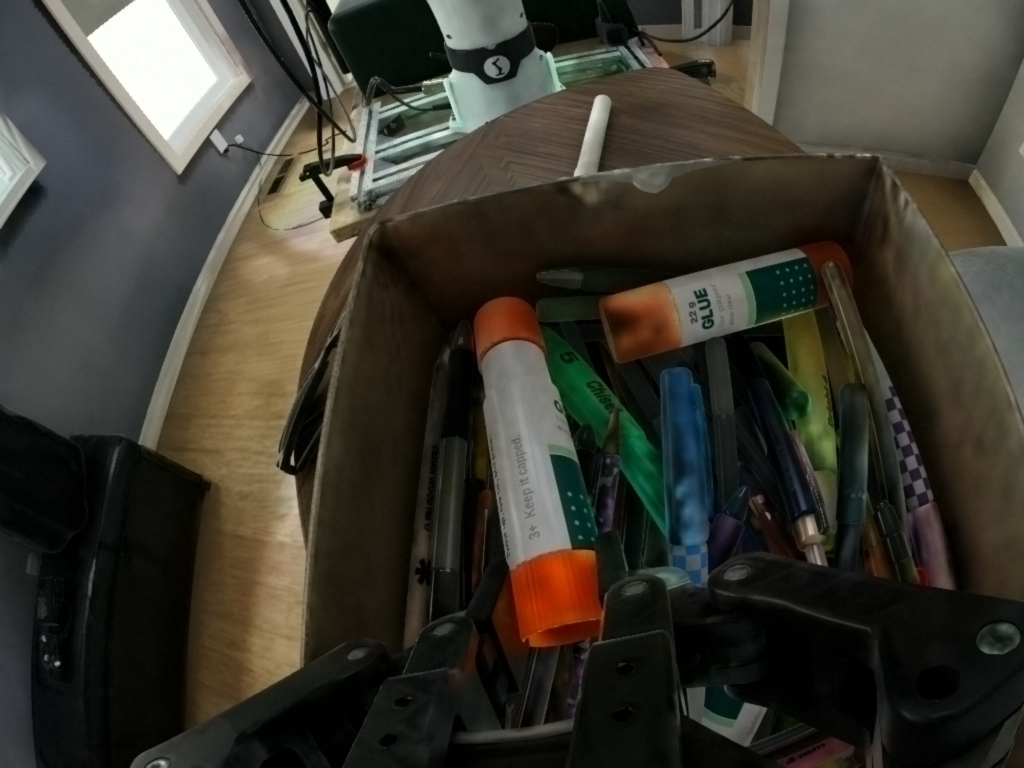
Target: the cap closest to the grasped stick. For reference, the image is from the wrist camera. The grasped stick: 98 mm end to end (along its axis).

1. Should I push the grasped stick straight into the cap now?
No. Shift the grasped stick 2 mm away from the viewer. Then slide it straight in.
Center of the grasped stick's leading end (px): (513, 364)
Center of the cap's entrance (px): (513, 362)
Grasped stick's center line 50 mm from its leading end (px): (537, 478)
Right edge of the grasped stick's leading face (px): (544, 357)
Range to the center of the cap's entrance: 17.9 cm
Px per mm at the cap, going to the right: 2.7
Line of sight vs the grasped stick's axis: 45°
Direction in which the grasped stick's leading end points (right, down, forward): [-0.15, -0.72, 0.68]
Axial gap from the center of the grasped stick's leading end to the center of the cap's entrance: 2 mm
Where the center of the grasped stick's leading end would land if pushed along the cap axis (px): (512, 359)
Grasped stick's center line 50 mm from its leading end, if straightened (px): (535, 479)
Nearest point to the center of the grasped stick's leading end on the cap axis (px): (513, 366)
